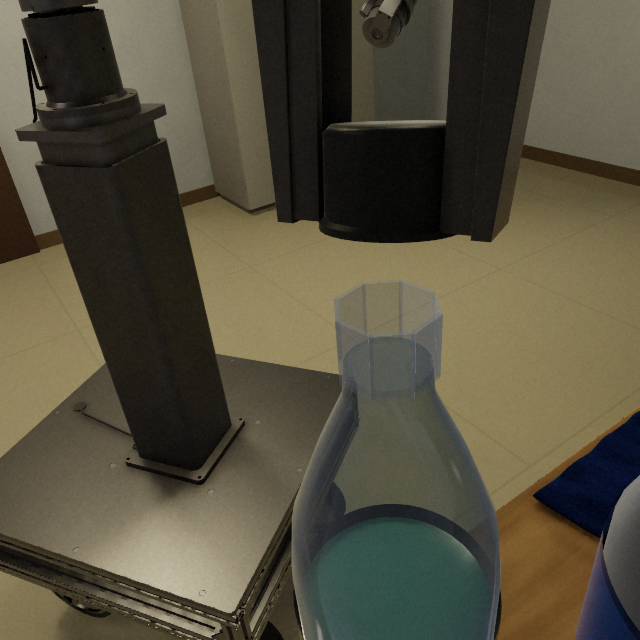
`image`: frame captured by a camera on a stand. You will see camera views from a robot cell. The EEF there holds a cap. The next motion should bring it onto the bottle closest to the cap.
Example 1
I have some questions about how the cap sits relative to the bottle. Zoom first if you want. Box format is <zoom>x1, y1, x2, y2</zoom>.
<zoom>160, 40, 550, 430</zoom>
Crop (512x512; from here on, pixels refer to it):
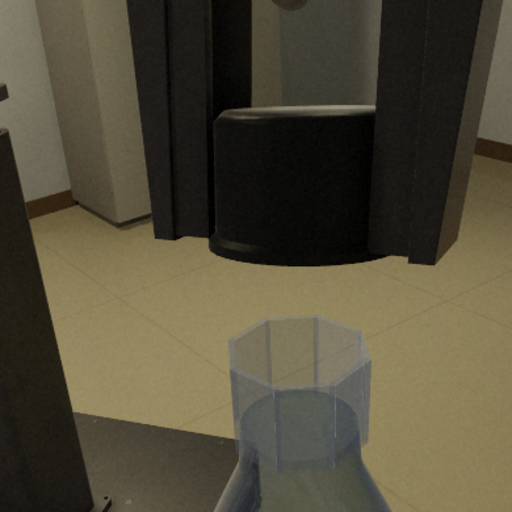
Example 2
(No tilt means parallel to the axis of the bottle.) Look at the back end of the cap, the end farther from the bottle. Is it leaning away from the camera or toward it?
Away
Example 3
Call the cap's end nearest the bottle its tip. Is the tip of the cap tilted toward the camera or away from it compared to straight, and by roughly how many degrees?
Toward the camera, 12°
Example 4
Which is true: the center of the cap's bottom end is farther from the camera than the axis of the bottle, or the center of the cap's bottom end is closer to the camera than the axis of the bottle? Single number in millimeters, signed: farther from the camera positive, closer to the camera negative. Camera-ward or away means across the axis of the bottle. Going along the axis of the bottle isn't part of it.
4
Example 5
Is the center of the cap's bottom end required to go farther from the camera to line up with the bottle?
no
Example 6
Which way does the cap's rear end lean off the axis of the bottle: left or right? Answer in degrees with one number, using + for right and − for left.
3
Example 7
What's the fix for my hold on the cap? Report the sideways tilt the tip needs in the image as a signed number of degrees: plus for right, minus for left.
3°
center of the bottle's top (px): (297, 348)
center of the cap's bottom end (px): (302, 245)
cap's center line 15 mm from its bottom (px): (304, 168)
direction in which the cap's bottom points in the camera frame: [0.03, 0.94, 0.35]
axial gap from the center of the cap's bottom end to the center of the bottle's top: 22 mm
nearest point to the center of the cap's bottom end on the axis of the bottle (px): (294, 253)
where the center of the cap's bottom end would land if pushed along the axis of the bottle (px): (305, 339)
